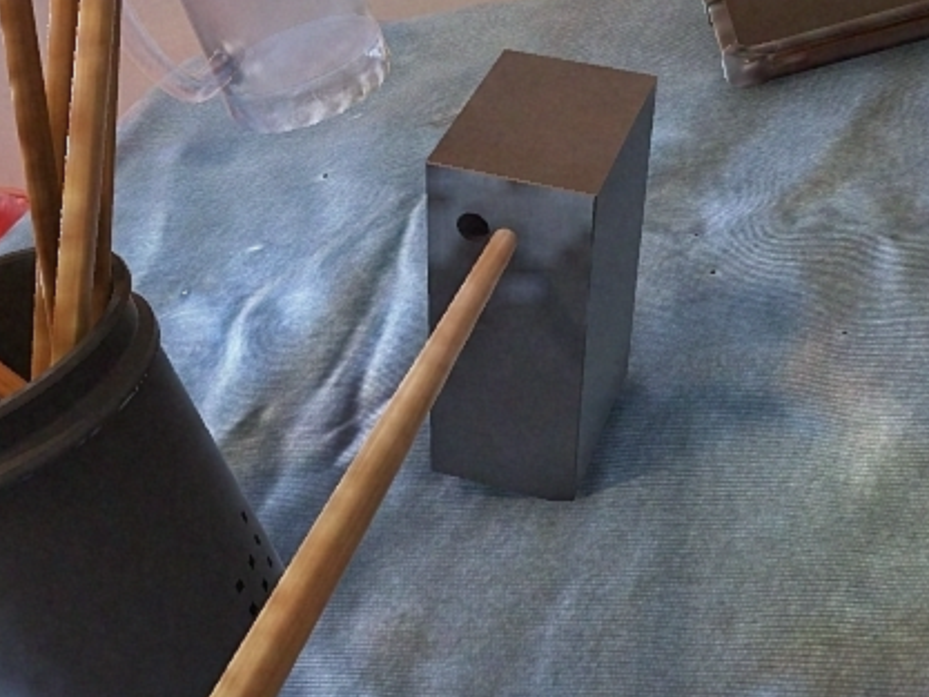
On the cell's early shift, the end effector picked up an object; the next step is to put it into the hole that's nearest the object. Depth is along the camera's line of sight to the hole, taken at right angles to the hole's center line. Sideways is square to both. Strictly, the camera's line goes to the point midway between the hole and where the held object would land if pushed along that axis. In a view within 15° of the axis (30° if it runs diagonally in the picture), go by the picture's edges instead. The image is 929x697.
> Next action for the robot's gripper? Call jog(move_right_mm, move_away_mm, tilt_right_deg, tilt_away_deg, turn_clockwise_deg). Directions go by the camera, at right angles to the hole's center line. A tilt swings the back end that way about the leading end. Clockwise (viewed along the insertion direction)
jog(-7.7, 4.4, 0, 12, 0)
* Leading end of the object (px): (506, 238)
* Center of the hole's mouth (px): (473, 227)
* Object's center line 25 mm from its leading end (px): (479, 284)
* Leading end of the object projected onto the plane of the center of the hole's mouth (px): (509, 231)
